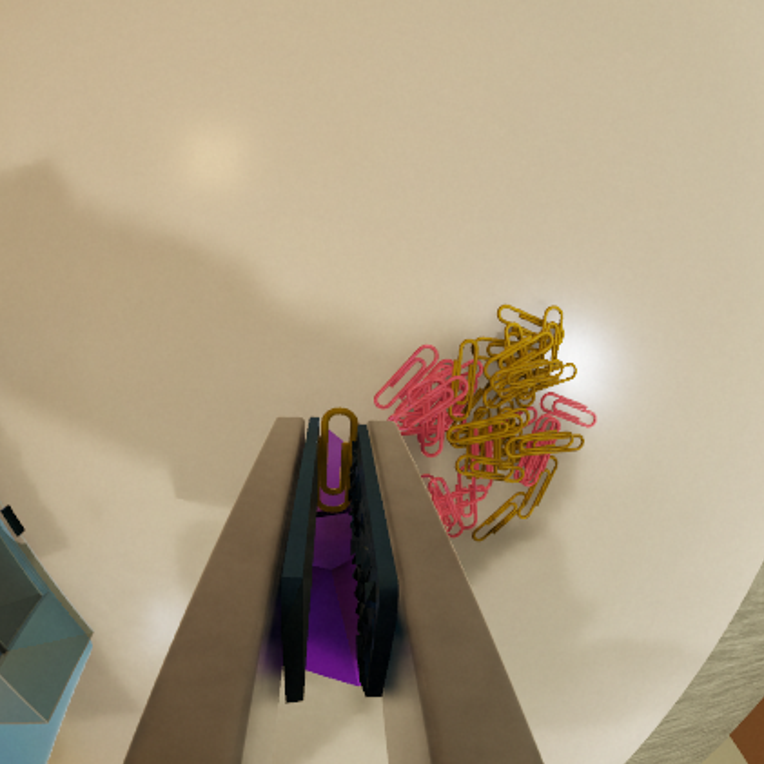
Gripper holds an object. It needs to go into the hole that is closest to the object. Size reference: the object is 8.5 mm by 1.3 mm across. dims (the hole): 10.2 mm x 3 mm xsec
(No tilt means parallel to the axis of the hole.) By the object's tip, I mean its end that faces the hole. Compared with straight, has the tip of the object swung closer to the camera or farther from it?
farther
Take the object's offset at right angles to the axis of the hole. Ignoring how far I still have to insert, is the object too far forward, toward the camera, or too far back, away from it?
It's too far forward.
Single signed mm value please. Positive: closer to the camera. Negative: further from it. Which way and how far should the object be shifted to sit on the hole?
-2.0
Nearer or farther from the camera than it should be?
nearer
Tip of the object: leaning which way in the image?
Left
